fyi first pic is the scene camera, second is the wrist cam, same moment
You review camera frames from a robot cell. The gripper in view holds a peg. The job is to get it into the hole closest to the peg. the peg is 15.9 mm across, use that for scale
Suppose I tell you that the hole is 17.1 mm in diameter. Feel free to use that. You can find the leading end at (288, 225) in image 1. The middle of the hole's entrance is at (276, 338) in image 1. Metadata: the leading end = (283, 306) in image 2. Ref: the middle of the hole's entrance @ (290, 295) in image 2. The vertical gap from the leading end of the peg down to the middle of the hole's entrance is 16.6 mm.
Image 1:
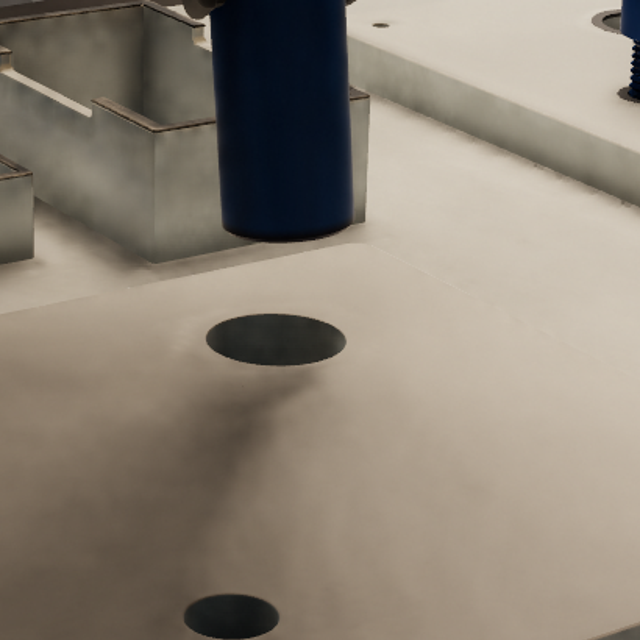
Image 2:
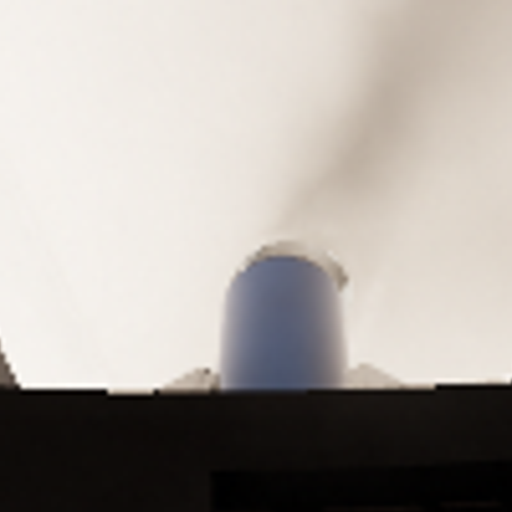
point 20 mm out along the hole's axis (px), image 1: (280, 184)
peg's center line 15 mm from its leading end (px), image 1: (282, 102)
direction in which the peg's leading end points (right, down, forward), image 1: [0.03, 0.95, 0.32]
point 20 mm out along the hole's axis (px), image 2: (282, 351)
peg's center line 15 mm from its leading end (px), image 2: (283, 359)
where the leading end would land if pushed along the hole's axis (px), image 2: (290, 262)
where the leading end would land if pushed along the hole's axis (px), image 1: (285, 354)

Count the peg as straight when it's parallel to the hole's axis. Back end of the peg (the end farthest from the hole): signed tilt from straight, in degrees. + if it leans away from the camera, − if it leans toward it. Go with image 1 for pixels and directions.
3°

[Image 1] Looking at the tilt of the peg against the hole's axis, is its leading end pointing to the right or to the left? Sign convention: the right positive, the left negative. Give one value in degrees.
4

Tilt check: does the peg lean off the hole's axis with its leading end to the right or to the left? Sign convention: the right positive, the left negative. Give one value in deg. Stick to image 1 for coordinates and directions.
4

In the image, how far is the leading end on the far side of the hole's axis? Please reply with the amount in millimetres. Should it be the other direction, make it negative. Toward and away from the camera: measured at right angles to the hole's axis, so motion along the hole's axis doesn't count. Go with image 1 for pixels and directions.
-5

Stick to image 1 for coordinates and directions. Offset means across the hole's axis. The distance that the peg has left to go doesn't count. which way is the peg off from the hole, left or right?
right

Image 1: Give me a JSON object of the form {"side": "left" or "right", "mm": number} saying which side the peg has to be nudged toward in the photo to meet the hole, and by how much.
{"side": "left", "mm": 1}

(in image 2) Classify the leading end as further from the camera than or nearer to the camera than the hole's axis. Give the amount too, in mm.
5 mm nearer

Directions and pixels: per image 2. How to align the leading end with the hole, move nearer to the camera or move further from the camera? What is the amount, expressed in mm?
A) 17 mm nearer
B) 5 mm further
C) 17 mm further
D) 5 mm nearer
B
